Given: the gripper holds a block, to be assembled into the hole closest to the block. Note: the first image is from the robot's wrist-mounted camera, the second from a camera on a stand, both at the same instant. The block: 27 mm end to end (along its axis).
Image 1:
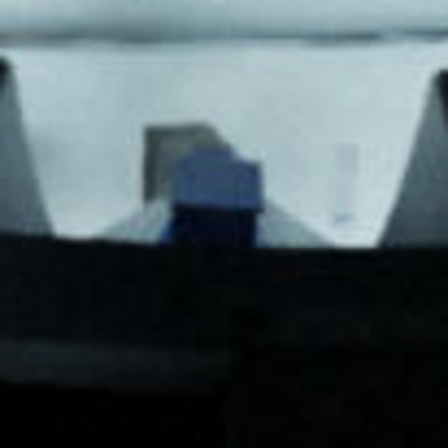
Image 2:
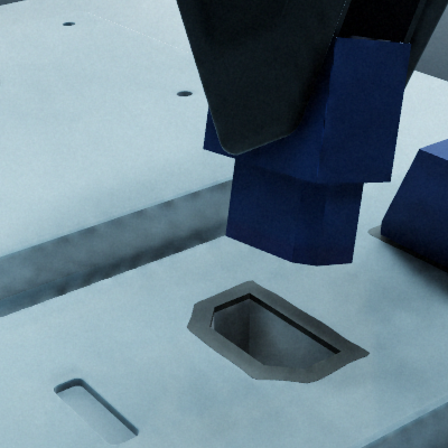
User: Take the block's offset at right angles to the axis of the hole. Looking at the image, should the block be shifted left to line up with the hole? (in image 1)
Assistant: Yes
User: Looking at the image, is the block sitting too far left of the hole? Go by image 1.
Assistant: No
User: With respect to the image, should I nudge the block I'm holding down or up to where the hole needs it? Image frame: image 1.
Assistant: down
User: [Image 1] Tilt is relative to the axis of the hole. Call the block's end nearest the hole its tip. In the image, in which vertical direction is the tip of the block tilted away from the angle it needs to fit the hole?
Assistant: Up
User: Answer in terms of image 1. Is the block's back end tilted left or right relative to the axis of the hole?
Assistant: left
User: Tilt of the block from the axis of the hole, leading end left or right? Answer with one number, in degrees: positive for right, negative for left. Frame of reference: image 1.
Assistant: 15.2
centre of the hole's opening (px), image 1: [188, 192]
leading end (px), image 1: [215, 196]
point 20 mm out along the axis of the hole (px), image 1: [220, 229]
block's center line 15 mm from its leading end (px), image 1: [214, 238]
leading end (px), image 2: [281, 247]
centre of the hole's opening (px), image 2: [265, 332]
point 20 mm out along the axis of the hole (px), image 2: [267, 197]
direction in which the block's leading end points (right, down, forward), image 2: [-0.11, 0.98, 0.19]
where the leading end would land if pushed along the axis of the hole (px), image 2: [279, 346]
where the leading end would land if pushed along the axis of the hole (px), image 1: [193, 171]
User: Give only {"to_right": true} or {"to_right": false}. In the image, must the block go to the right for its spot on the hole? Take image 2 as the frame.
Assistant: {"to_right": false}
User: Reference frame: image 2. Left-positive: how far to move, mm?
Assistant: 2 mm
